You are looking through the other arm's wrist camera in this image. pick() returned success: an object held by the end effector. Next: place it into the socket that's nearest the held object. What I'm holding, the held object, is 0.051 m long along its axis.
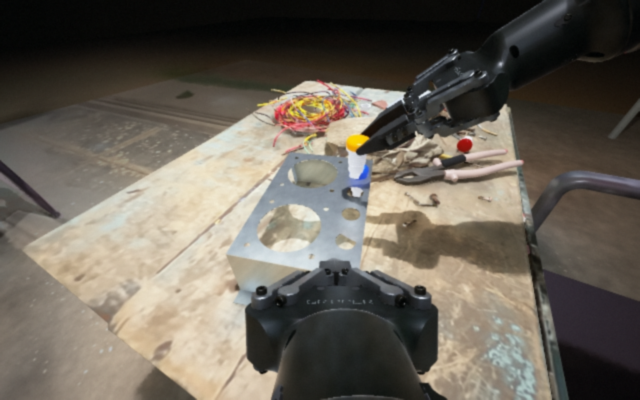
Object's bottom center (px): [355, 175]
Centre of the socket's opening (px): [355, 192]
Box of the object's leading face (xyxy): [349, 171, 361, 180]
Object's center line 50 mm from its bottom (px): [359, 138]
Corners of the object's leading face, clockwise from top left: [352, 171], [361, 173], [358, 180], [349, 178]
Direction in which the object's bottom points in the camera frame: [0.02, 0.74, 0.67]
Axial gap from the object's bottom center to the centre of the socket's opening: 25.3 mm
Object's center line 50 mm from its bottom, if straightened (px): [358, 138]
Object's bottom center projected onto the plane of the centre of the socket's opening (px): [354, 191]

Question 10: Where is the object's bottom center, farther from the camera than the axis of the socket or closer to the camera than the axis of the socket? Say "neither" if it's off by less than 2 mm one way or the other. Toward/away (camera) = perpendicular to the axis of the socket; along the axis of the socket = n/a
neither

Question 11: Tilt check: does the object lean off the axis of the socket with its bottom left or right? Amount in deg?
Left, 0.9°

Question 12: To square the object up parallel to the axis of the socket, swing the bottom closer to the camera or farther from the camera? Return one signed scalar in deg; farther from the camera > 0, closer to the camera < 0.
-0.3

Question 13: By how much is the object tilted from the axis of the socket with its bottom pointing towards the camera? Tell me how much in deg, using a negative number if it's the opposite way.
-0.3

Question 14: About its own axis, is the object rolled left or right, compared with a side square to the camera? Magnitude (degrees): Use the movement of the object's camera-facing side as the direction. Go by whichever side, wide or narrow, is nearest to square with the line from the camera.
Can't tell exactly from this view: somewhere between 41.0° left and 8.0° left. I'd look again from closer, or from another side.

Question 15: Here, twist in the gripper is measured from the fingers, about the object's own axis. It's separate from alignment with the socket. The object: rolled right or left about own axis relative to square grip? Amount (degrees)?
Can't tell exactly from this view: somewhere between 30.0° left and 4.0° right. I'd look again from closer, or from another side.
